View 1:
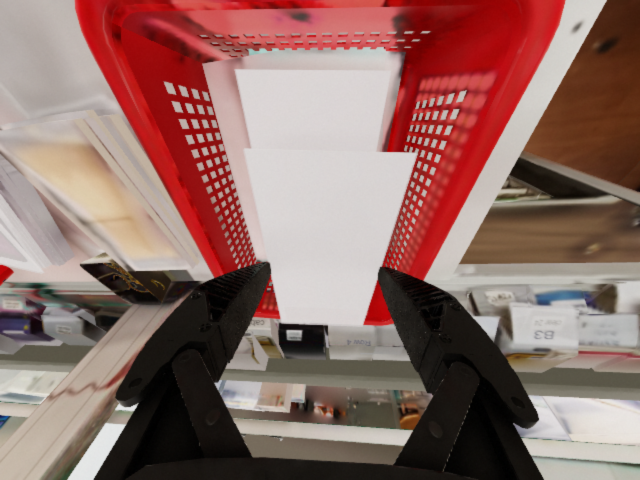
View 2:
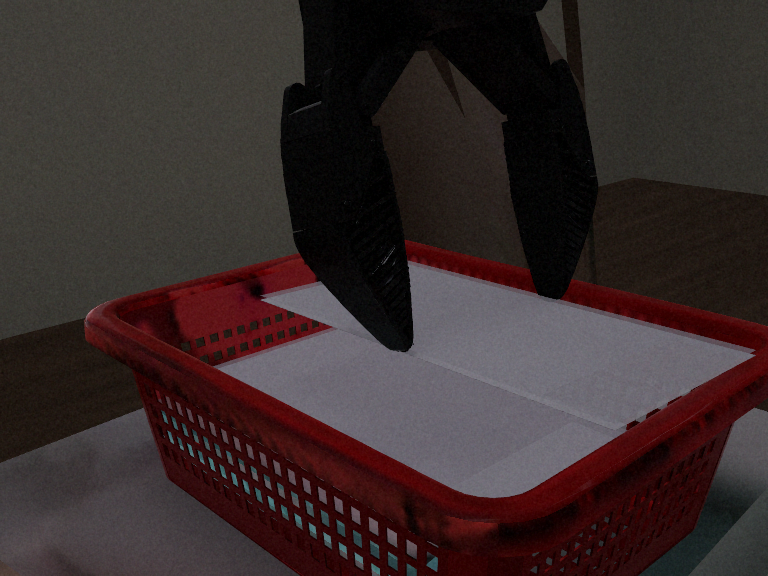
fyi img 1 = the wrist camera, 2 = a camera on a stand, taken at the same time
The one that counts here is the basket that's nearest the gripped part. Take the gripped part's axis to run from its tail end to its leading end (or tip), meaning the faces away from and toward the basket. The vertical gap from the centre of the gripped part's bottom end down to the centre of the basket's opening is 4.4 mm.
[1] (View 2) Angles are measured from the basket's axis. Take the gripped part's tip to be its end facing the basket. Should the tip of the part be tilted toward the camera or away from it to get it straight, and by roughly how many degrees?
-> Away from the camera, 2°
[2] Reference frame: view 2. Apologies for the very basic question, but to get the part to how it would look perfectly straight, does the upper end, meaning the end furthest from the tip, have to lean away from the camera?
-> No
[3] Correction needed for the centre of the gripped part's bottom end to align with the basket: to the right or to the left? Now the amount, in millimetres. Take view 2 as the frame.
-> 27.4 mm left
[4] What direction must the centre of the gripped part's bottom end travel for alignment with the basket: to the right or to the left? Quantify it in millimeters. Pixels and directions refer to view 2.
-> 27.4 mm left
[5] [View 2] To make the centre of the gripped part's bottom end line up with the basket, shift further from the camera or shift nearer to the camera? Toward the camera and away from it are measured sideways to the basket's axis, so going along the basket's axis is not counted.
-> further
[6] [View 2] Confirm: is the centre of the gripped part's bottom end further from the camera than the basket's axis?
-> no
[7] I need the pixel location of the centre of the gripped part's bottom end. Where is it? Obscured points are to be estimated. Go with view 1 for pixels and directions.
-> (324, 268)
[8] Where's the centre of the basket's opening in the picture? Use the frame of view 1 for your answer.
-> (310, 237)
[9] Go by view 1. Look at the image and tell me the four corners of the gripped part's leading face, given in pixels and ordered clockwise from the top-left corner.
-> (244, 148), (416, 152), (362, 324), (281, 321)
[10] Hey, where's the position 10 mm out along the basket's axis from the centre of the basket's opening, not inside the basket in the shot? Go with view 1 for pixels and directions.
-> (309, 246)
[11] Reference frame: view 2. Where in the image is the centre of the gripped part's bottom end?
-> (483, 325)
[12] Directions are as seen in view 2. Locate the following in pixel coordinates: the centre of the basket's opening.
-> (413, 325)
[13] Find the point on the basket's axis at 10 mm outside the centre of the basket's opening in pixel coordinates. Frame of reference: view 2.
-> (414, 301)
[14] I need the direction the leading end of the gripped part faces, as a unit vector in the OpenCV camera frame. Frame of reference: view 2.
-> [0.00, 0.96, 0.28]
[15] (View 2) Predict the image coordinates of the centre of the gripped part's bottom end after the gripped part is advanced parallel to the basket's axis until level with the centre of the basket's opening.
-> (482, 335)
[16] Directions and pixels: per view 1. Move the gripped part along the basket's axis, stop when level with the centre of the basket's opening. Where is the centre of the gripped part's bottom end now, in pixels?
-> (324, 264)
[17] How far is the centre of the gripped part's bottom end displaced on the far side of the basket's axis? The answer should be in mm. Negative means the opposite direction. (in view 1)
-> 26.6
